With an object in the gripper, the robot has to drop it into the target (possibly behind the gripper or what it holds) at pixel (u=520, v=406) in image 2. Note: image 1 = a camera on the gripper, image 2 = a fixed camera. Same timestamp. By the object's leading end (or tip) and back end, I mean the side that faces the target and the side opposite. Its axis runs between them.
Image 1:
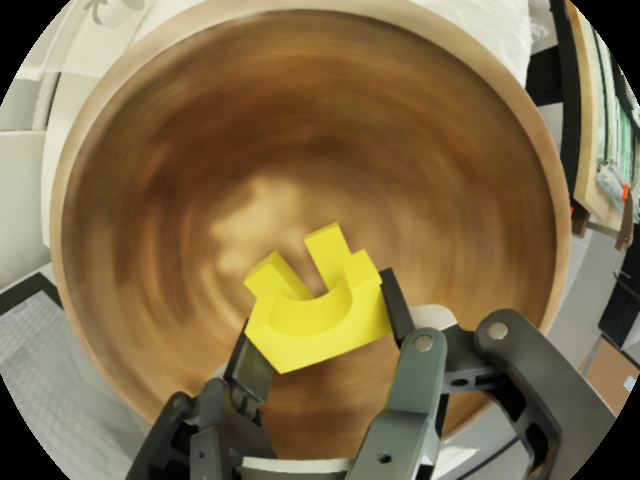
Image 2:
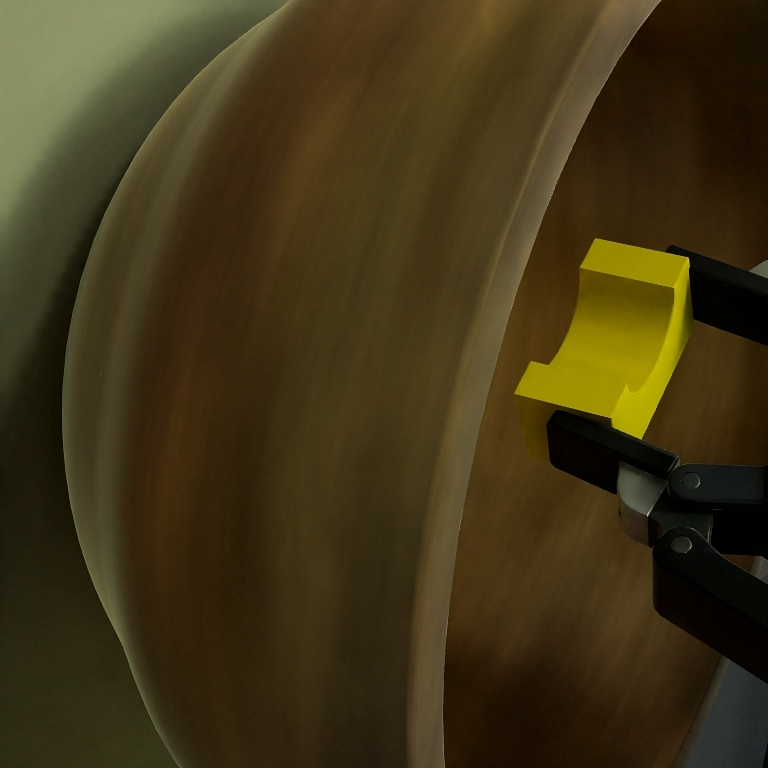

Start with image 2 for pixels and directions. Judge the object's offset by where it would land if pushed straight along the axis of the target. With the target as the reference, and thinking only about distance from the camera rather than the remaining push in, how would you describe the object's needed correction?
Closer to the camera
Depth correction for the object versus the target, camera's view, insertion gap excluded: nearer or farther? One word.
nearer
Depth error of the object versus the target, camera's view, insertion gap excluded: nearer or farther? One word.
farther
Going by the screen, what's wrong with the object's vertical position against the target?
It's high
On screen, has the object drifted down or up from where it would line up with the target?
Up
